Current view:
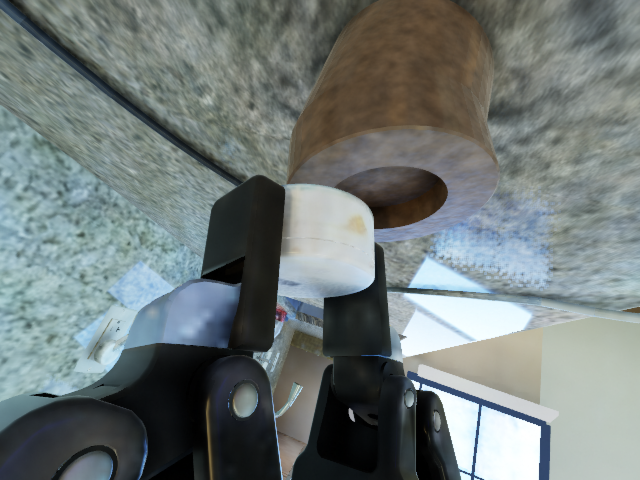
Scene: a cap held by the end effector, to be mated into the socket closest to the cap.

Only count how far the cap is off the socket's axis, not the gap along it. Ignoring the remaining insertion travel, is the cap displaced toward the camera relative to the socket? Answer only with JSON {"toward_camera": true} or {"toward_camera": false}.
{"toward_camera": true}

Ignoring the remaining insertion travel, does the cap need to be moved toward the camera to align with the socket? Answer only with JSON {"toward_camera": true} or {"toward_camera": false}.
{"toward_camera": false}

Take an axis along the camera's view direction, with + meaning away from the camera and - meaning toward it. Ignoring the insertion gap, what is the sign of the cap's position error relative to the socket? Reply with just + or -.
-

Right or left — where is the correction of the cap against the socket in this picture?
Right
